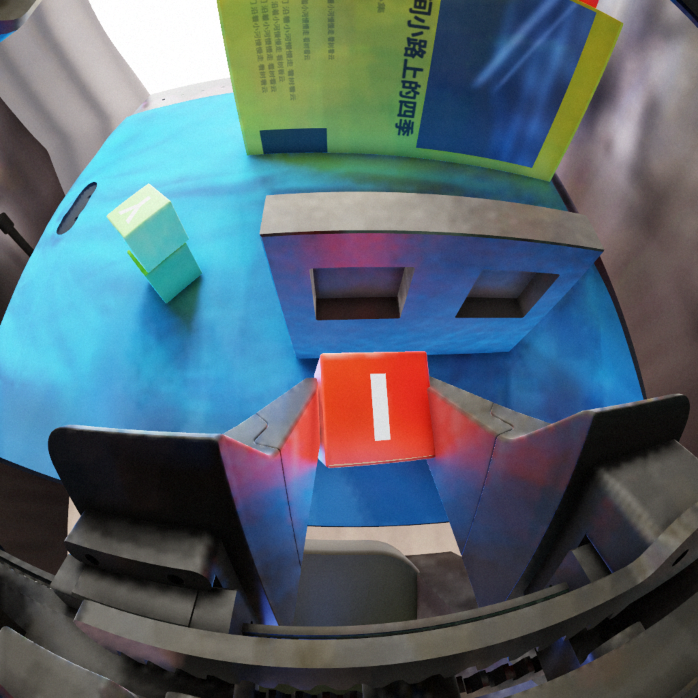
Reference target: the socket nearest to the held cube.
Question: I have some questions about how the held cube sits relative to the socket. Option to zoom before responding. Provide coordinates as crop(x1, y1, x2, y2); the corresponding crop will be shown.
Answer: crop(210, 130, 590, 510)
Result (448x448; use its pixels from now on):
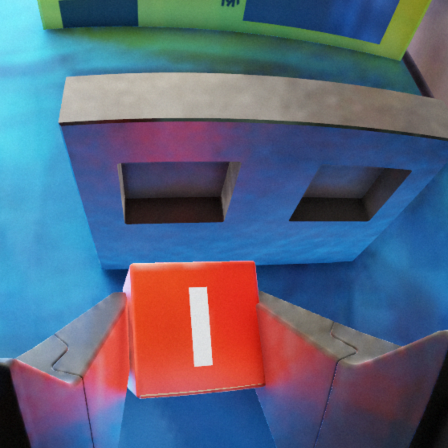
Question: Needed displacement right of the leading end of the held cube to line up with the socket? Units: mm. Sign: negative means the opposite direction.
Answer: 0.0
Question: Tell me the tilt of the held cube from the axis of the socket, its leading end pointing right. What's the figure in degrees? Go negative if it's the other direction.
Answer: -1
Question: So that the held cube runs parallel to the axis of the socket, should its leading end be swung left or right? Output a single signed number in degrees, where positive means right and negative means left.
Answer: 1
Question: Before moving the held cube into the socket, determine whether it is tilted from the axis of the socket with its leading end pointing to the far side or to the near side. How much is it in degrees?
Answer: 10° to the near side
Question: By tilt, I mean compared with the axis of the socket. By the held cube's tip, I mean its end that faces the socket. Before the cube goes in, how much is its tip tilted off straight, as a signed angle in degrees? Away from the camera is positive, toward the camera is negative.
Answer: -10°
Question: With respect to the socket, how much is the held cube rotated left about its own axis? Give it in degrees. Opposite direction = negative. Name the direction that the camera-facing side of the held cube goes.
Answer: -7
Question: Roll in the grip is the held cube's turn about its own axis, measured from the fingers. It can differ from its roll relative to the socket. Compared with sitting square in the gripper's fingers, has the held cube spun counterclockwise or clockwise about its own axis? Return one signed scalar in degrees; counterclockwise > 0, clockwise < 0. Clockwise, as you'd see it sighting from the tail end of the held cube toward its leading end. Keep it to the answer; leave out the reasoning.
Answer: -7
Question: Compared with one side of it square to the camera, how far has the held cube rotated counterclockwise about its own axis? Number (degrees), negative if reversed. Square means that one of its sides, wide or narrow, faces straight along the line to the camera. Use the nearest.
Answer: -12
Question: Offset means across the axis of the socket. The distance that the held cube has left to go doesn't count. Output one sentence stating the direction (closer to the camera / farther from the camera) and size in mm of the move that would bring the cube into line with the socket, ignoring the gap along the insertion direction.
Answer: Move it 5.6 mm farther from the camera.
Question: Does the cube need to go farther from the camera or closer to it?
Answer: Farther from the camera, by 5.6 mm.
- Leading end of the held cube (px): (182, 275)
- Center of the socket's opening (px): (177, 195)
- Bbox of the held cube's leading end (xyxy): [122, 259, 256, 287]
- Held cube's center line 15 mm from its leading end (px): (186, 332)
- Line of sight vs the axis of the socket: 57°
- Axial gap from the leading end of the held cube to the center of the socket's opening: 28.2 mm
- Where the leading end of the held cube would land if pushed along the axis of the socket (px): (176, 185)
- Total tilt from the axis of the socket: 10°
